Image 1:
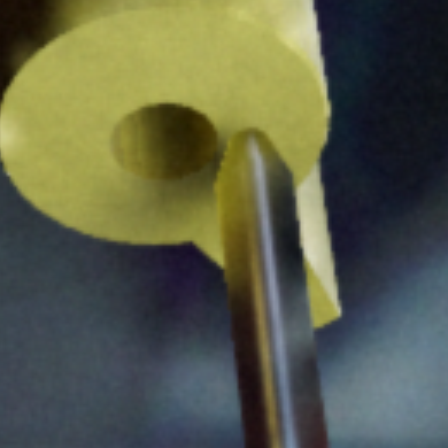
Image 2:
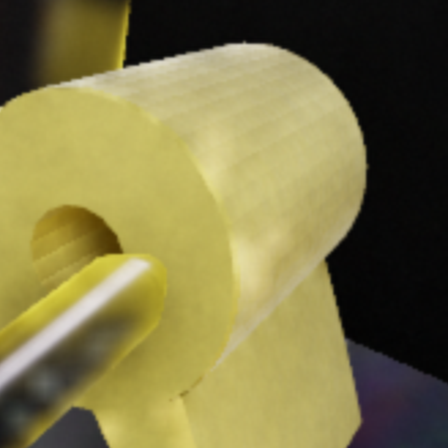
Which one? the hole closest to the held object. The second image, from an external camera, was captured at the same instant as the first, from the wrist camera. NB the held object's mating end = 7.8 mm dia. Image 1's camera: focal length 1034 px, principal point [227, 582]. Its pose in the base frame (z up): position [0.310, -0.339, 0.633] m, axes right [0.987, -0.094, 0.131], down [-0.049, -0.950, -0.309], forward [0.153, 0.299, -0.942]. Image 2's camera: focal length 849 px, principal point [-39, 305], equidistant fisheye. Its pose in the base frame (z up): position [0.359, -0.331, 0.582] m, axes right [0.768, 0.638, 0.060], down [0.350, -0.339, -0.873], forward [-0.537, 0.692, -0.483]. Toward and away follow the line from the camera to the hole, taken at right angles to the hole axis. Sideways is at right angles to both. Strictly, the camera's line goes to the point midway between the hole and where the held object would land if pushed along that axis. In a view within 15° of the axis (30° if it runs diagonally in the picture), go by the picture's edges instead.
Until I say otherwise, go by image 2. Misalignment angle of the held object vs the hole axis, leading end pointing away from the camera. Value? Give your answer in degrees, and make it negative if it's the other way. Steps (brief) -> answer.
If it were straight, the held object would be seen about 34° from end-on
It's seen about 37° from end-on
Its rear end leans 37 - 34 = 3° further from the camera, so its leading end points nearer to the camera
=> -3
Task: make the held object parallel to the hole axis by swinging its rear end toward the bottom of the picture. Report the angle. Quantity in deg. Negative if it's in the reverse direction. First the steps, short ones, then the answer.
Leading end at [148, 274]
20 mm back along its center line: [24, 378]
If it were straight, that would be at [21, 357]
The difference has a component of 20.0 px toward the bottom of the picture
At about 13.34 px/mm, that's 20.0 / 13.34 = 1.5 mm
Its rear end leans asin(1.5 / 20) = 4° that way, so its leading end points toward the top of the picture
=> -4
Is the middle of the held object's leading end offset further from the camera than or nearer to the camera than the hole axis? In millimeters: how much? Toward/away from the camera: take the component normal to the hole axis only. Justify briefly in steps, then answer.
Image 2: leading end at [148, 274], hole at [76, 259]
Image 1: leading end at [248, 140], hole at [163, 143]
Let g be the gap along the axis, d the offset away from image 2's camera, and s the offset downward in image 2
s ≈ 4.7 mm
In image 2 it looks -5.2 mm out along the axis: 0.61 g + 0.79 d - 0.04 s = -5.2
In image 1 it looks 8.6 mm across the axis (right is positive): -0.79 d + 0.62 s = 8.6
Solving: g = 1.1 mm, d = -7.2 mm
=> nearer, 7.2 mm
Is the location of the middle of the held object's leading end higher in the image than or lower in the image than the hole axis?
lower
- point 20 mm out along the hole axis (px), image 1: [179, 313]
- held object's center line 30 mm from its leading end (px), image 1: [282, 417]
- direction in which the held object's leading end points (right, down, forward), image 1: [-0.10, -0.97, 0.21]
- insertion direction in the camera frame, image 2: [0.64, -0.34, 0.69]
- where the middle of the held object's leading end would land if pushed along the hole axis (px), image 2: [154, 270]
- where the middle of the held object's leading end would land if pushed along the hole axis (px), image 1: [247, 131]
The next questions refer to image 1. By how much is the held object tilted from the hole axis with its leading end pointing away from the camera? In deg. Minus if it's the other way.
-5
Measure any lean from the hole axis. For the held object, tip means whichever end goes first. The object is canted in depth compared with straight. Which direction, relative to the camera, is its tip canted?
Toward the camera
